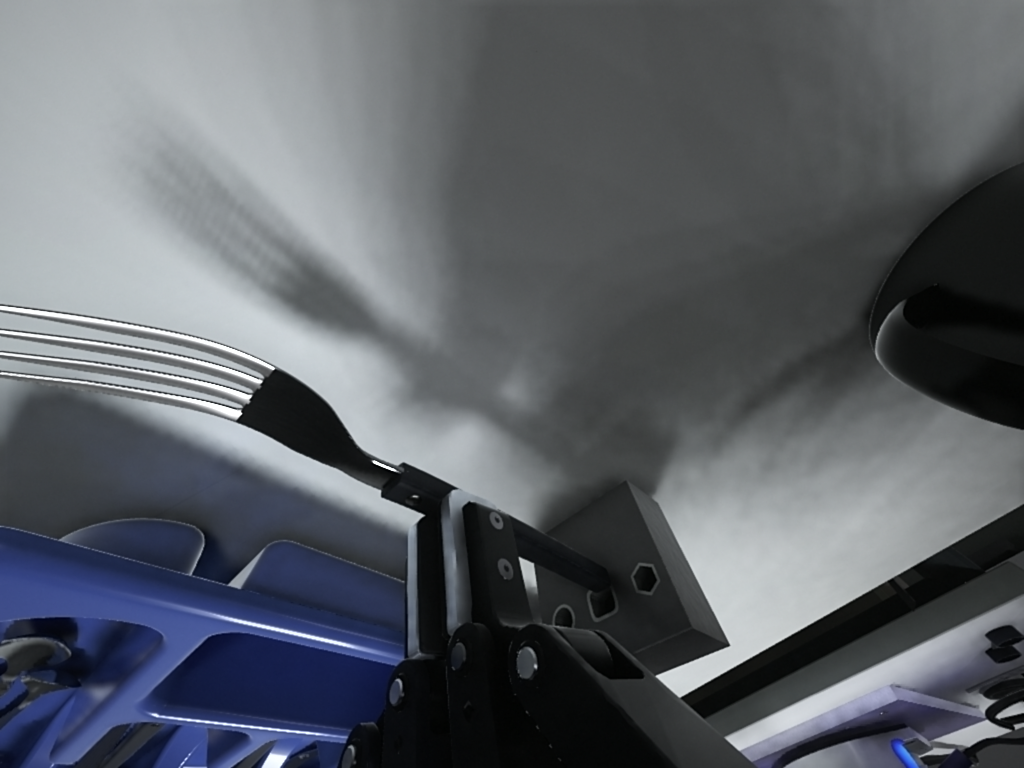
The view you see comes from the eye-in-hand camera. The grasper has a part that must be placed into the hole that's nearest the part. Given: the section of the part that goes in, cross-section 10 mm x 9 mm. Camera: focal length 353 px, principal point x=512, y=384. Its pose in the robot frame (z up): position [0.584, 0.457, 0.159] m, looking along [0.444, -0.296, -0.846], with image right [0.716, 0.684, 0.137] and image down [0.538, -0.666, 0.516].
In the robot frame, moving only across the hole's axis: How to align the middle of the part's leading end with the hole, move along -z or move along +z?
+z
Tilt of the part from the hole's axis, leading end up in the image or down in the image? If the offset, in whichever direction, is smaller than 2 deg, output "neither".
neither
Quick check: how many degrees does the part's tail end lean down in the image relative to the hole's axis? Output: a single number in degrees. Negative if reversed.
0
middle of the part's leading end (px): x=601, y=580
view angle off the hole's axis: 37 deg
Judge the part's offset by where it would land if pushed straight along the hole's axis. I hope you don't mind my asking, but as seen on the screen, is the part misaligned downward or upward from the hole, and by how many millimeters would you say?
Upward, 7.4 mm
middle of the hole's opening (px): x=602, y=600
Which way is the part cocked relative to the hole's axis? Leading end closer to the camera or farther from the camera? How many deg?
farther, 1 deg
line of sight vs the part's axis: 37 deg
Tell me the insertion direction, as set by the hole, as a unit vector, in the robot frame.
[1.00, 0.00, 0.00]
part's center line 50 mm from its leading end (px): x=524, y=544
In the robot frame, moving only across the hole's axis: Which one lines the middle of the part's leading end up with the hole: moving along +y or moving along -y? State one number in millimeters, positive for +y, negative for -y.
-3.7
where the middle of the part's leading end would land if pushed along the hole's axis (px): x=602, y=581
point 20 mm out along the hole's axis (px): x=572, y=588
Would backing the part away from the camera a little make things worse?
Yes
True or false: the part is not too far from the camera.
False
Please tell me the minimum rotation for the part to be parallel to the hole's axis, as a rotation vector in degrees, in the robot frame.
[0, -1, 1]
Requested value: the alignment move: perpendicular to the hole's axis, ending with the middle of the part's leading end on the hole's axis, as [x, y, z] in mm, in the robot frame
[0.0, -3.7, 6.8]
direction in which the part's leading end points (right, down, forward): [0.71, 0.54, 0.46]
